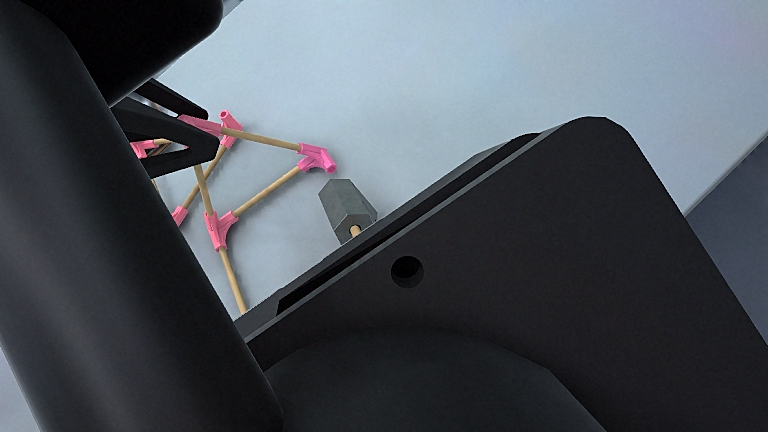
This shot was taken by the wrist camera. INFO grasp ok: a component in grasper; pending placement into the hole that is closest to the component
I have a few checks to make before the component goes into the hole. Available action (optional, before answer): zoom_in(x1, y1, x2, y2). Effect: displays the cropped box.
zoom_in(300, 170, 400, 270)
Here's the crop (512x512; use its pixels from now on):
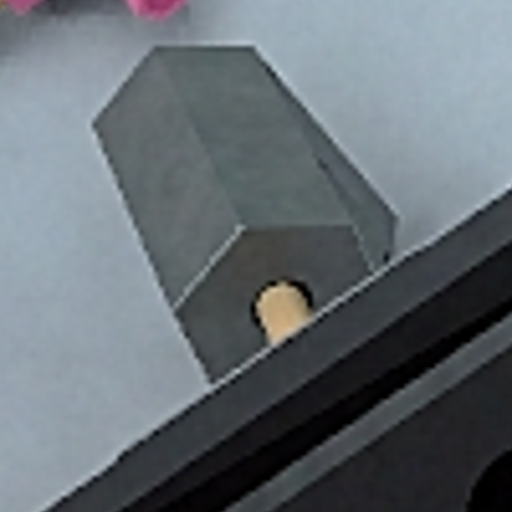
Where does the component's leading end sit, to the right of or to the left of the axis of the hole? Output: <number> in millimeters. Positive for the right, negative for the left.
0.0
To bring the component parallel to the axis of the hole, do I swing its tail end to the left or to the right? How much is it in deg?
Hard to tell from this view: probably between 17 deg left and 22 deg right. A closer look or another angle would help.
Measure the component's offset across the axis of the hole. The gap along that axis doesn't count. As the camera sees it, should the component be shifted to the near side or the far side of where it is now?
the far side
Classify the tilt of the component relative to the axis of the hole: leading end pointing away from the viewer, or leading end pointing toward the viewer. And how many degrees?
Unclear from this view: probably between 17 deg toward and 21 deg away. I'd look again from closer, or from another side.
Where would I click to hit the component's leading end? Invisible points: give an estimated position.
(279, 302)
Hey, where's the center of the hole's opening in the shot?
(282, 307)
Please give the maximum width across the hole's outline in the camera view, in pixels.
68
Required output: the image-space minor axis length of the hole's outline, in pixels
50
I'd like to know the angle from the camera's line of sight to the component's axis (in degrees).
35
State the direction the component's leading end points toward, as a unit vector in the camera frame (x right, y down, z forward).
[-0.31, -0.49, 0.82]
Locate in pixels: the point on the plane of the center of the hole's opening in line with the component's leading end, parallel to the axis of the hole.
(272, 288)
